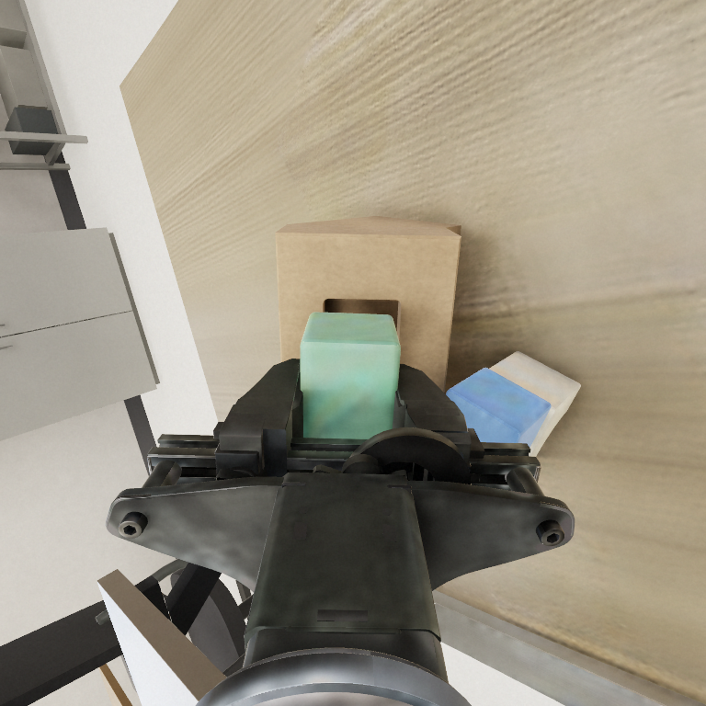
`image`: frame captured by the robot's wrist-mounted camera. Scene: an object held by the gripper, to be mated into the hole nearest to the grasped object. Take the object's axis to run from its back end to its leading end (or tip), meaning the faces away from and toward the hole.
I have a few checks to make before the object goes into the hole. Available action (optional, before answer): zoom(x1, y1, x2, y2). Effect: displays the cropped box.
zoom(220, 210, 470, 460)
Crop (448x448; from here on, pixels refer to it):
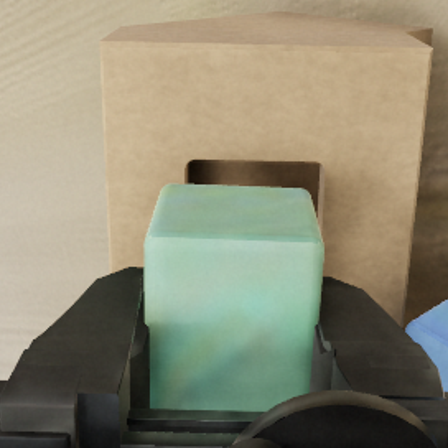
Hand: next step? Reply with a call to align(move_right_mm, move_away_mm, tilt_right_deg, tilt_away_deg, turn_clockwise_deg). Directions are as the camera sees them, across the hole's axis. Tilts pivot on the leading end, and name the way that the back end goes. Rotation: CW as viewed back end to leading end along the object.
align(4.4, -0.1, 0, 0, -1)
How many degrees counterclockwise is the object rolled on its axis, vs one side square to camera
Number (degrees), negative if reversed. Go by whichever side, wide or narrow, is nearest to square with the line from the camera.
0
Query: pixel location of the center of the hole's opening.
(251, 288)
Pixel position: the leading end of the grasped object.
(231, 319)
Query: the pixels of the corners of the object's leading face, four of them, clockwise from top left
(160, 180), (312, 186), (293, 439), (160, 435)
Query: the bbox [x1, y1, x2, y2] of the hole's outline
[184, 159, 326, 402]
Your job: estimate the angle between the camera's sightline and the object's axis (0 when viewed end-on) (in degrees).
27
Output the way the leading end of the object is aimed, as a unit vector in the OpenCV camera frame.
[0.01, -0.37, 0.93]
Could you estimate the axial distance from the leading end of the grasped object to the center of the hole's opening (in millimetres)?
15.4
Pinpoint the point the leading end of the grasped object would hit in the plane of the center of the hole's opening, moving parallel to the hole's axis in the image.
(232, 288)
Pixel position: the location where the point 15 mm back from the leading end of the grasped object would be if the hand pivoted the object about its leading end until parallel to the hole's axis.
(230, 354)
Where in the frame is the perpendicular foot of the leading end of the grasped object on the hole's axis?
(252, 318)
